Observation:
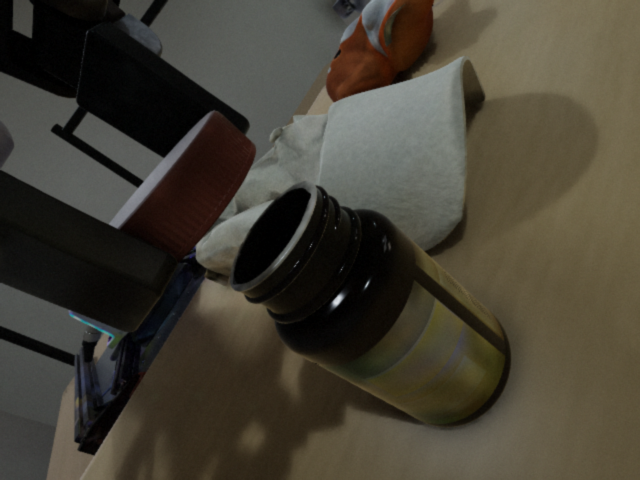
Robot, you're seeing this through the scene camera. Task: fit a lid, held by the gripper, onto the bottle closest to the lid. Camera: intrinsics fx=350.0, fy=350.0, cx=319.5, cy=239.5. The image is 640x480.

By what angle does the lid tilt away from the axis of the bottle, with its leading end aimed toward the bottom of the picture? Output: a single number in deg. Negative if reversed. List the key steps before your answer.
Leading end at (194, 212)
10 mm back along its center line: (154, 183)
If it were straight, that would be at (153, 185)
The difference has a component of 2.5 px toward the top of the picture
At about 4.76 px/mm, that's 2.5 / 4.76 = 0.5 mm
Its back end leans asin(0.5 / 10) = 3° that way, so its leading end points toward the bottom of the picture
Answer: 3
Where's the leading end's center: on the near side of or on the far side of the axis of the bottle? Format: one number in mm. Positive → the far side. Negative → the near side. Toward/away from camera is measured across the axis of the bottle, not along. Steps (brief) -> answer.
Leading end at (194, 212), bottle at (269, 232)
Gap along the axis ≈ 19.3 mm
Pushed straight on, it lands at (261, 257)
Its miss has a component of 7.6 px to the near side
Scale that way ≈ 1.3 px/mm
Offset = 7.6 / 1.3 = 5.8 mm
Answer: -5.8
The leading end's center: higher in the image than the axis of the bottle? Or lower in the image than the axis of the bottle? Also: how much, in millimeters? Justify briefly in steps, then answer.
Leading end at (194, 212), bottle at (269, 232)
Gap along the axis ≈ 19.3 mm
Pushed straight on, it lands at (261, 257)
Its miss has a component of 25.2 px toward the bottom of the picture
Scale that way ≈ 3.9 px/mm
Offset = 25.2 / 3.9 = 6.5 mm
Answer: Lower, 6.5 mm
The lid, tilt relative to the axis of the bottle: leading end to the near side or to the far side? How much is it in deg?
Far side, 3°
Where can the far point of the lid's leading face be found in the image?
(183, 202)
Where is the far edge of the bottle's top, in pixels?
(253, 223)
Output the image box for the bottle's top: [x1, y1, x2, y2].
[229, 179, 314, 290]
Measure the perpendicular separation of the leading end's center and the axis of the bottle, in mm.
8.7 mm
